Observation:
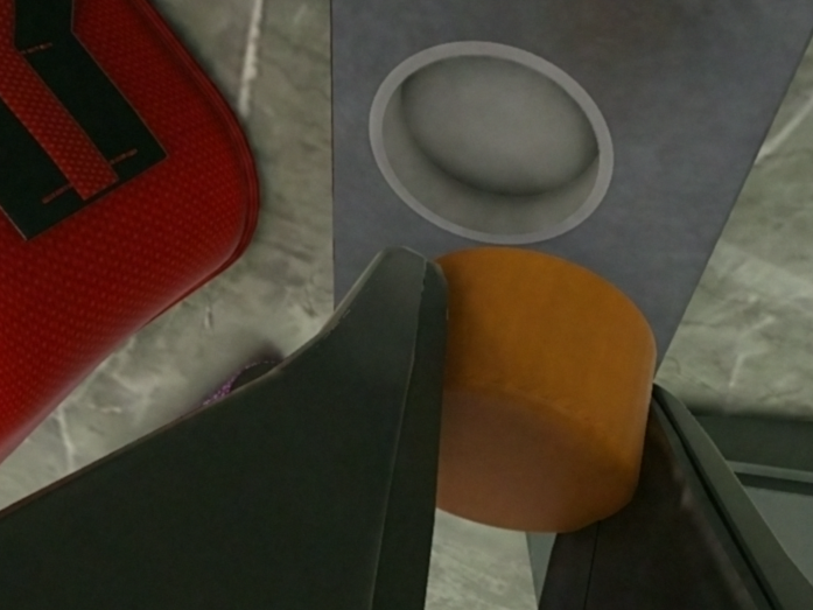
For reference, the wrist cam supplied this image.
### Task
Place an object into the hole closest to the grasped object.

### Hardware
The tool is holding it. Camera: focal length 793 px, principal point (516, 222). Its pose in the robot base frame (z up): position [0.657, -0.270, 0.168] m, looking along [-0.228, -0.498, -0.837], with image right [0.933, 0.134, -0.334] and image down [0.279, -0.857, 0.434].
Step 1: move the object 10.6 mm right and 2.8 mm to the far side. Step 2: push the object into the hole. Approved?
No. That move goes the wrong way. Swing the object's tail end 2.9° to the near side, pivoting on its leading end. Shift the object 10.6 mm left and 2.8 mm to the far side. Then guide it straight in.
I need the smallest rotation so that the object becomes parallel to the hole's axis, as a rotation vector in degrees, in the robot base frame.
[-3, 2, 1]
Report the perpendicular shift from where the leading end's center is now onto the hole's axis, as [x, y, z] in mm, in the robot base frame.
[-10.7, -1.5, 1.6]
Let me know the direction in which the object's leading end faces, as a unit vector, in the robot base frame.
[-0.14, 0.27, -0.95]
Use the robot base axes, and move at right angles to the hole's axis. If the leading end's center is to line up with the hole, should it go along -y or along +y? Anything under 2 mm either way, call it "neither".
neither
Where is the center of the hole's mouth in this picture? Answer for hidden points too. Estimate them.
(488, 152)
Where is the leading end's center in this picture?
(524, 339)
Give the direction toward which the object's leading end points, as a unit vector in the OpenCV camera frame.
[0.22, -0.68, 0.69]
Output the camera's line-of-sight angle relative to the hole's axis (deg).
39.0°
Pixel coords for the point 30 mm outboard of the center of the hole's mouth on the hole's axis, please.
(432, 311)
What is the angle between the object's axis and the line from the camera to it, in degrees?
53.9°
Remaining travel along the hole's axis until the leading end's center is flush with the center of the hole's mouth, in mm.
32.5 mm
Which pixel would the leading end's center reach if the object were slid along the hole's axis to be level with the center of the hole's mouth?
(566, 159)
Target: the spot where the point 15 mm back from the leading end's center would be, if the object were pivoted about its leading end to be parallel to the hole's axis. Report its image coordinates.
(496, 461)
